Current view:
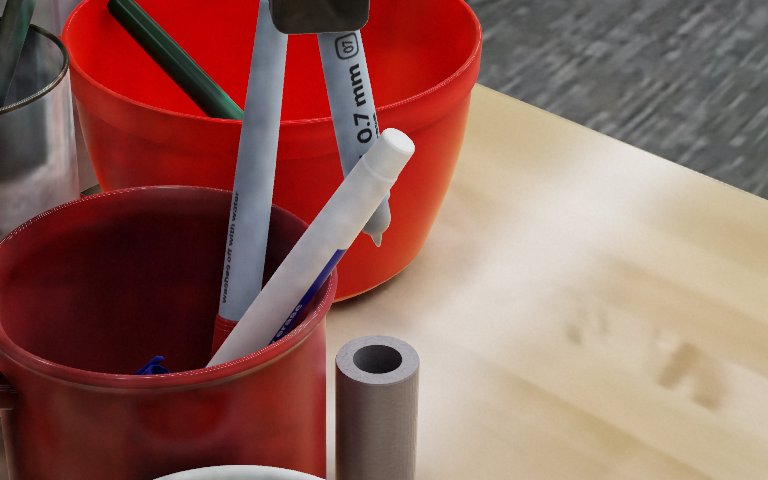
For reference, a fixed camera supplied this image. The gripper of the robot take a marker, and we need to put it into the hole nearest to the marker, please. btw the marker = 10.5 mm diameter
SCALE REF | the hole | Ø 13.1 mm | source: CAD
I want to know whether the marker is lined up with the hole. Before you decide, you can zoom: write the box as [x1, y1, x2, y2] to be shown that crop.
[270, 80, 600, 410]
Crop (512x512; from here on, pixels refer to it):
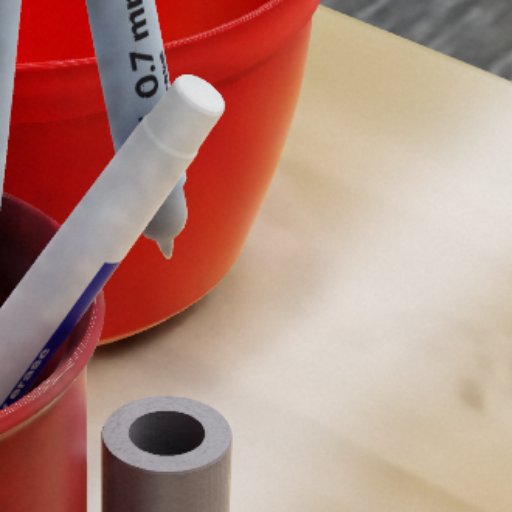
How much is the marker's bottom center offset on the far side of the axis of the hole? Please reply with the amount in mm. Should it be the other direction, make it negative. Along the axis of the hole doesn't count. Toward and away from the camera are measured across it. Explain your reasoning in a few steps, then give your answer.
Bottom at (168, 257), hole at (166, 432)
Gap along the axis ≈ 35.1 mm
Pushed straight in, it lands at (165, 432)
Its miss has a component of 0.4 px away from the camera
Scale that way ≈ 3.45 px/mm
Offset = 0.4 / 3.45 = 0.1 mm
Final answer: 0.1
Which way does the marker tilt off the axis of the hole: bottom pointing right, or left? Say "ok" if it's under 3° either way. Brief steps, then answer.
Bottom at (168, 257)
30 mm back along its center line: (139, 102)
If it were straight, that would be at (171, 94)
The difference has a component of 32.1 px left
At about 6.41 px/mm, that's 32.1 / 6.41 = 5.0 mm
Its top leans asin(5.0 / 30) = 10° that way, so its bottom points right
Final answer: right
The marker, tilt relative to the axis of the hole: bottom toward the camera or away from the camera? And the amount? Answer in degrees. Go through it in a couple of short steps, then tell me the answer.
If it were straight, the marker would be seen about 58° from end-on
It's seen about 55° from end-on
Its top leans 58 - 55 = 3° toward the camera, so its bottom points away from the camera
Final answer: away, 3°
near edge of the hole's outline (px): (166, 455)
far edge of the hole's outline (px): (167, 410)
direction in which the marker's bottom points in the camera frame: [0.15, 0.81, 0.57]
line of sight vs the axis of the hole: 54°
